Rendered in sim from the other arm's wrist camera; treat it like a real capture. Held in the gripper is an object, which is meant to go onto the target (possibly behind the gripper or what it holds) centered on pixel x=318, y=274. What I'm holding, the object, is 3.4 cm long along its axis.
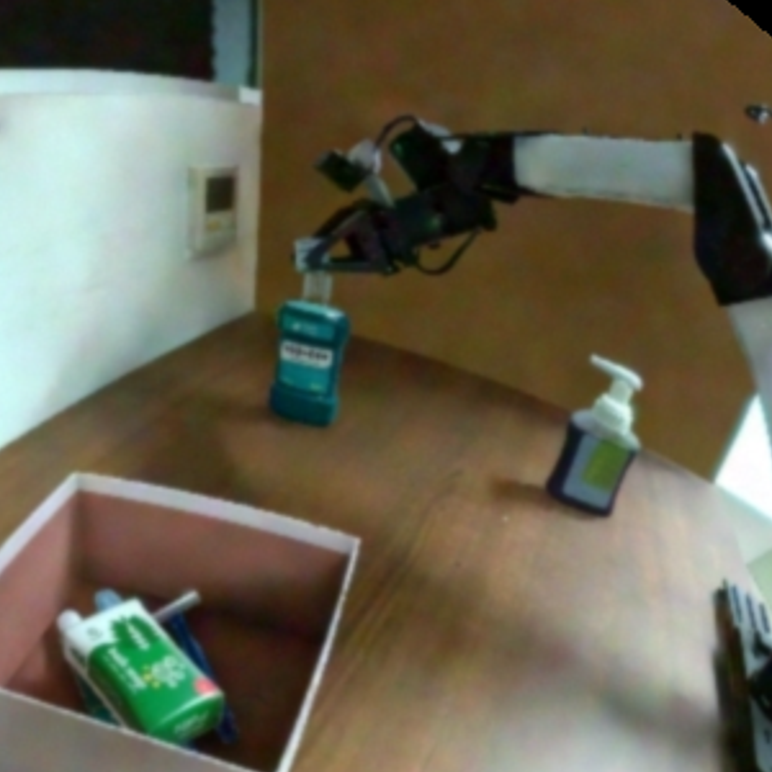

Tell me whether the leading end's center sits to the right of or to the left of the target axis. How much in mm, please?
Unclear from this view: somewhere between 9.0 mm left and 2.0 mm right. A closer look or another angle would help.
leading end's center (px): (313, 270)
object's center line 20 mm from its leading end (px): (312, 252)
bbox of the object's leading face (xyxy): [297, 268, 329, 273]
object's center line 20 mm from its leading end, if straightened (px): (315, 252)
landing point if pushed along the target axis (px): (313, 274)
